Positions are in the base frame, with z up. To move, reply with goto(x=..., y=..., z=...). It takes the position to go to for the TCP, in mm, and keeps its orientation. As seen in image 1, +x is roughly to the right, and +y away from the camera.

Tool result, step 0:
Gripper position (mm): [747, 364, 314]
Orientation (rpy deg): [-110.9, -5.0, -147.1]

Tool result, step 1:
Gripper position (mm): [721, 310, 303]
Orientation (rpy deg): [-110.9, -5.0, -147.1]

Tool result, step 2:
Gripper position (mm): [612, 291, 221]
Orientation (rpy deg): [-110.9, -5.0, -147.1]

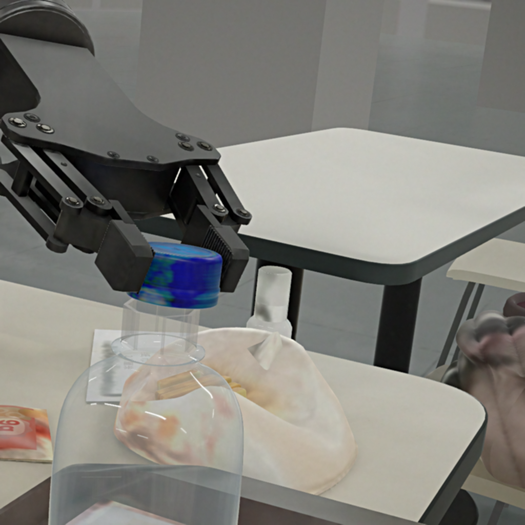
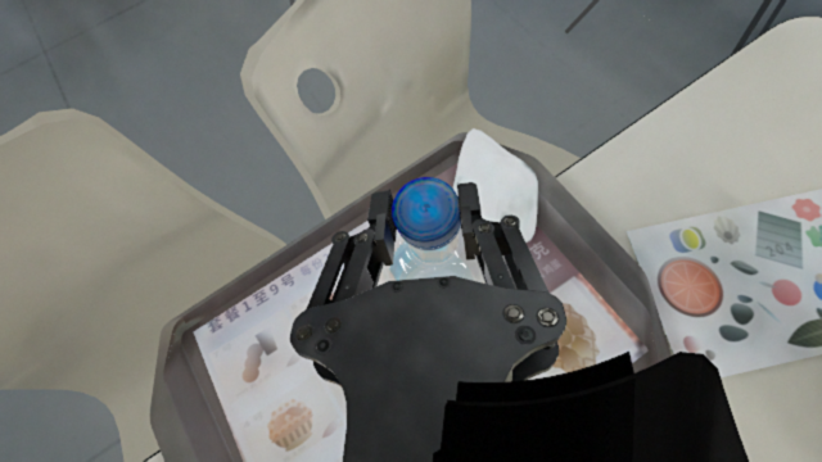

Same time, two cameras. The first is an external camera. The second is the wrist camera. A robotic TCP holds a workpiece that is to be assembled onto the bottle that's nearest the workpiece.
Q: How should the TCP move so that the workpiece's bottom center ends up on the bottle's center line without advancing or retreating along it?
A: goto(x=609, y=293, z=221)
